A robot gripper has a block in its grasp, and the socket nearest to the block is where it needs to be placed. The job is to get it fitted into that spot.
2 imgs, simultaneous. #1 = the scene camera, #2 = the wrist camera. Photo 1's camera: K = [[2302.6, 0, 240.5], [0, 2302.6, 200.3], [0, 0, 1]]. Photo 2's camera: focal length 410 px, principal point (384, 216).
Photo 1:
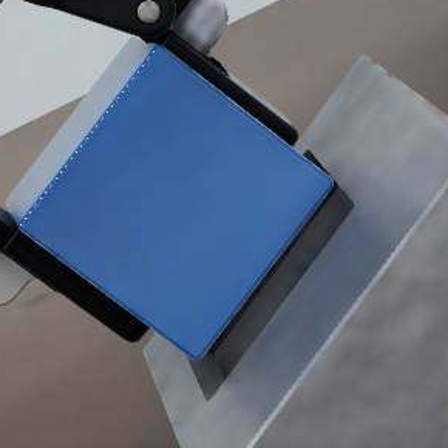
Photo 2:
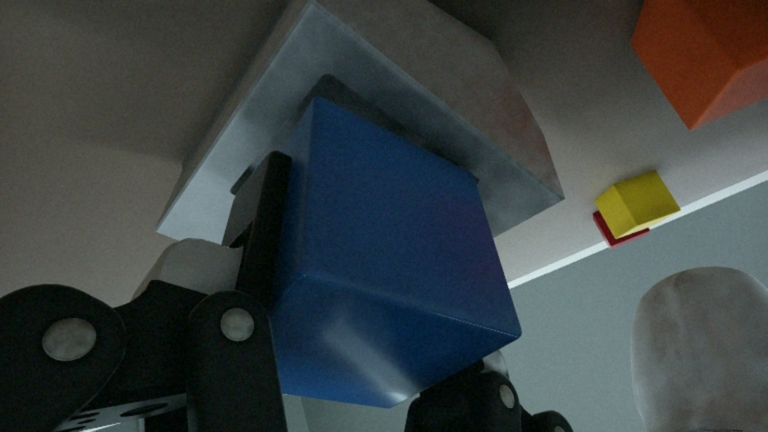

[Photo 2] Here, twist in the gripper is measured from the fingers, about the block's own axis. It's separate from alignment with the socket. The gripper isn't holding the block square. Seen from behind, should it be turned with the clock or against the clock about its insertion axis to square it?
It should be turned with the clock.

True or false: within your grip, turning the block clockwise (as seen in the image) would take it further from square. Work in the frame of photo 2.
False

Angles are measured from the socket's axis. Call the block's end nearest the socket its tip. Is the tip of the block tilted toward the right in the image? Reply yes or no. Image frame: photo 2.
no

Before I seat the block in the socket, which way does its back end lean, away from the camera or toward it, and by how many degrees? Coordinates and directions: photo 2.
Toward the camera, by 3 degrees.

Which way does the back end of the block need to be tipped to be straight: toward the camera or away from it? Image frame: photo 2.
The back end needs to be tipped away from the camera.

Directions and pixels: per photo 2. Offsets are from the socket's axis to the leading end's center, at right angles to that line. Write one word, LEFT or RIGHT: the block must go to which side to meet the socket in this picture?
LEFT

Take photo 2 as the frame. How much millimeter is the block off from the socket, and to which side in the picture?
1.1 mm to the right

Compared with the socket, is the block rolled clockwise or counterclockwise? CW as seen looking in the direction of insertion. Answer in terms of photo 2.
Counterclockwise

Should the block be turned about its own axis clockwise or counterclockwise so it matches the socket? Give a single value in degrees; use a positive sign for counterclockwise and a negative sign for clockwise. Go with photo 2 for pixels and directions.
-6
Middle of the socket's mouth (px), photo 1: (259, 270)
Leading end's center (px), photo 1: (249, 258)
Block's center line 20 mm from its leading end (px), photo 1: (180, 205)
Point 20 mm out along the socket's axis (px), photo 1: (188, 221)
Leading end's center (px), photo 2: (354, 195)
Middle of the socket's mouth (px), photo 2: (351, 186)
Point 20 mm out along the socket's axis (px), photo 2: (345, 242)
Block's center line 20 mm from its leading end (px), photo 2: (355, 250)
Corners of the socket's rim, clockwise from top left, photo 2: (326, 71), (482, 180), (367, 257), (227, 192)
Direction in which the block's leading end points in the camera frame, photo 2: [-0.07, -0.74, 0.66]
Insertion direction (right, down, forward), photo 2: [0.02, -0.78, 0.63]
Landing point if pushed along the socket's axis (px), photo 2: (355, 186)
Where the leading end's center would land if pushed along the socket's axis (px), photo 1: (261, 266)

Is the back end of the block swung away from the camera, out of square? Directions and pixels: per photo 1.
Yes

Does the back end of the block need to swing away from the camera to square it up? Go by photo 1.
No

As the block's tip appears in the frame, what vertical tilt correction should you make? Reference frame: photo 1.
Tip tilted up
